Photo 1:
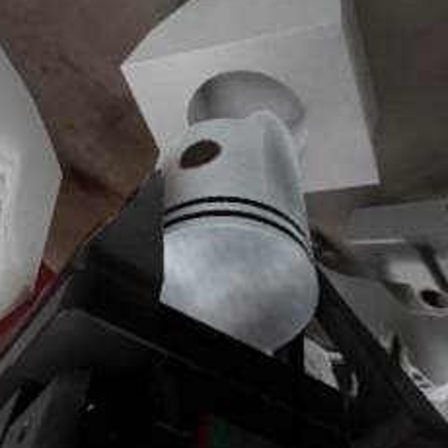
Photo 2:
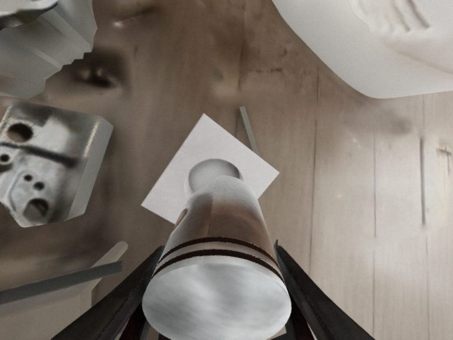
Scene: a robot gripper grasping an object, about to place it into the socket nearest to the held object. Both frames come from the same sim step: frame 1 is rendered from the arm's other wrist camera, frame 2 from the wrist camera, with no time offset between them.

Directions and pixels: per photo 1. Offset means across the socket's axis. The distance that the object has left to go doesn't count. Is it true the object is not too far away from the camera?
Yes
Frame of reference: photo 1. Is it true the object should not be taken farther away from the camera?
No
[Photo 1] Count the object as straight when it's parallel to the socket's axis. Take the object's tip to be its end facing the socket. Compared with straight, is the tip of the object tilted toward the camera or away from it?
The tip is tilted 5.5° away from the camera.
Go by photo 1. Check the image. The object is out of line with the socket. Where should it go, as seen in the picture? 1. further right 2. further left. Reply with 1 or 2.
1
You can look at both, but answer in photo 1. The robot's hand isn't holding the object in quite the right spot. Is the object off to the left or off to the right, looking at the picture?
It's off to the left.
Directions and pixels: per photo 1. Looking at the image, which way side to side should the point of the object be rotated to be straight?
Right
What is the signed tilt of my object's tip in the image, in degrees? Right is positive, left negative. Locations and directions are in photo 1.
-8.1°
